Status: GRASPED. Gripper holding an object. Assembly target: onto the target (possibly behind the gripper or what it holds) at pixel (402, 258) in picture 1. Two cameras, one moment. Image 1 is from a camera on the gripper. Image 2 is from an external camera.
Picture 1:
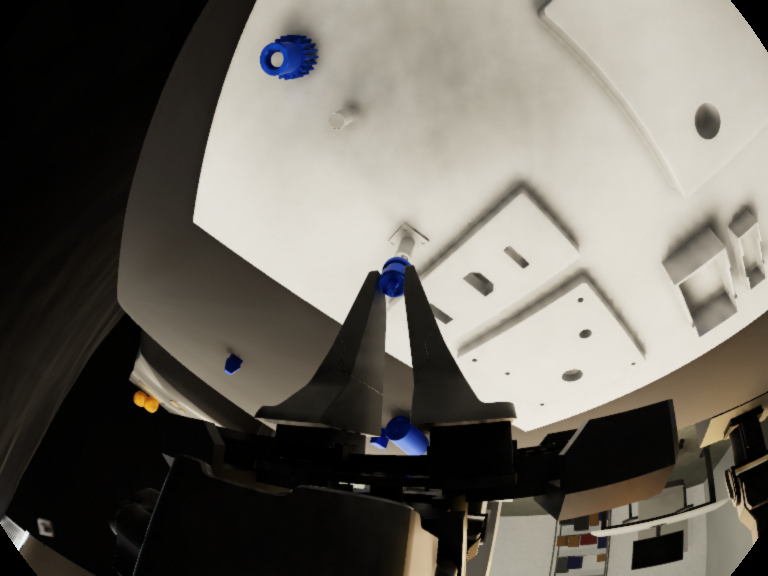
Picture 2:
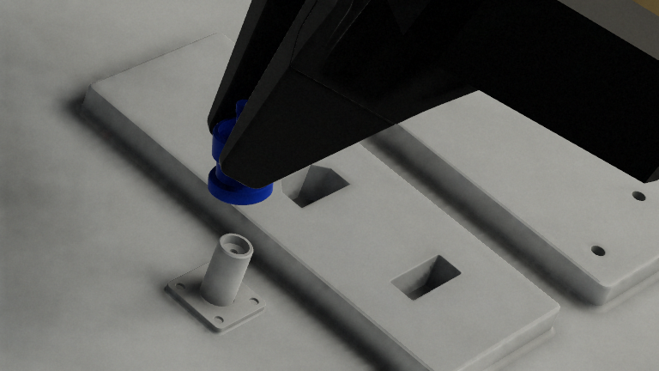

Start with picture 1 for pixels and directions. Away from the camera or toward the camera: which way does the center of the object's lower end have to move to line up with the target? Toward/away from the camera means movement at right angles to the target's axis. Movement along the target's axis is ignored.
away

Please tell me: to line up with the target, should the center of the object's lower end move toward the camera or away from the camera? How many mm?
3.8 mm away

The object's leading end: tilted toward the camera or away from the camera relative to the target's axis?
away

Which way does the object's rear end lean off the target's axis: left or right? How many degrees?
1° right

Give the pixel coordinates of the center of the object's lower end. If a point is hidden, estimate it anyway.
[397, 270]

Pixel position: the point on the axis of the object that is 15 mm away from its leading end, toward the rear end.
[393, 284]

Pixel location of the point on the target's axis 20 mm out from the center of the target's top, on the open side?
[392, 283]

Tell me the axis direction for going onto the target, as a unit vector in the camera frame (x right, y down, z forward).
[0.27, -0.66, 0.70]

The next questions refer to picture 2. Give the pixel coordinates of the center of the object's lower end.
[240, 188]

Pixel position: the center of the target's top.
[236, 244]

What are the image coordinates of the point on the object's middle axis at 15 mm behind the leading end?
[243, 130]

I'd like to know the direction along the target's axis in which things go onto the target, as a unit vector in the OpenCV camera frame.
[-0.31, 0.75, 0.58]

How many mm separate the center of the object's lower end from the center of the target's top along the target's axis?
14.4 mm

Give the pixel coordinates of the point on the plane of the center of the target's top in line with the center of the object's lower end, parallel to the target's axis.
[221, 236]

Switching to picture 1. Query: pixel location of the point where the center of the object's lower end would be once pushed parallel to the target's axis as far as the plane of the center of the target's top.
[404, 253]
